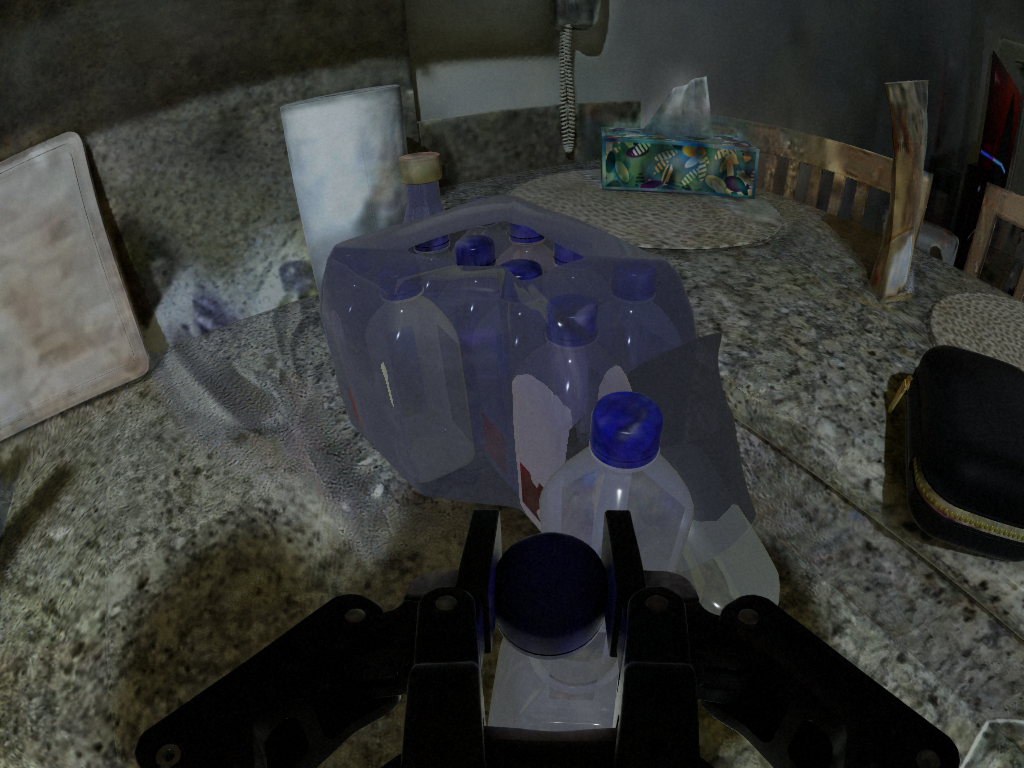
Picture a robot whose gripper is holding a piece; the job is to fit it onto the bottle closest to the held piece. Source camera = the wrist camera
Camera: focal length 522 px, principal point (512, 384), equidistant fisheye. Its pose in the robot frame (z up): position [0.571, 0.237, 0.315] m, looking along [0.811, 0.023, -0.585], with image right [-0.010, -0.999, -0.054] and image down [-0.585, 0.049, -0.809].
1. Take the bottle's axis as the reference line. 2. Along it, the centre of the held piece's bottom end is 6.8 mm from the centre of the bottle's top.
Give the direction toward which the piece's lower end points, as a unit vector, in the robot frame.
[0.10, -0.01, -0.99]
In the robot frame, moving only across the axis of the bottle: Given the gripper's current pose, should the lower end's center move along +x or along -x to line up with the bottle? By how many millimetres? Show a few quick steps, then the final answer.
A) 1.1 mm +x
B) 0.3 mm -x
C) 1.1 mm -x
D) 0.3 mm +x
Move right ≈ 8.9 mm, along [-0.12, -0.99, 0.00]
Move to the far side ≈ 0.0 mm, along [0.99, -0.12, 0.00]
x: 8.9 × -0.12 + 0.0 × 0.99 = -1.1 mm
Answer: C
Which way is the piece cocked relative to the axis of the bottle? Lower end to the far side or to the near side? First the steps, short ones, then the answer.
If it were straight, the piece would be seen about 29° from end-on
It's seen about 24° from end-on
Its back end leans 29 - 24 = 5° to the near side, so its lower end points to the far side
Answer: far side
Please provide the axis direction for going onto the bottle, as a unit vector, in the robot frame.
[0.00, 0.00, -1.00]
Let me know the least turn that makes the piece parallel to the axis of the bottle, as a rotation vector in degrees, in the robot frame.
[1, 6, 0]
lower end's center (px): (549, 609)
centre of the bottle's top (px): (580, 621)
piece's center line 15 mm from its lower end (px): (549, 586)
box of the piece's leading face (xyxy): [495, 562, 604, 660]
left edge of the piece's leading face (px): (495, 605)
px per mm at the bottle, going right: 3.5
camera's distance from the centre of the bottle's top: 15.6 cm
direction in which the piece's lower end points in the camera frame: [0.06, 0.75, 0.66]
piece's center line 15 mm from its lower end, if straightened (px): (550, 581)
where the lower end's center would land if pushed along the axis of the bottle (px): (549, 620)
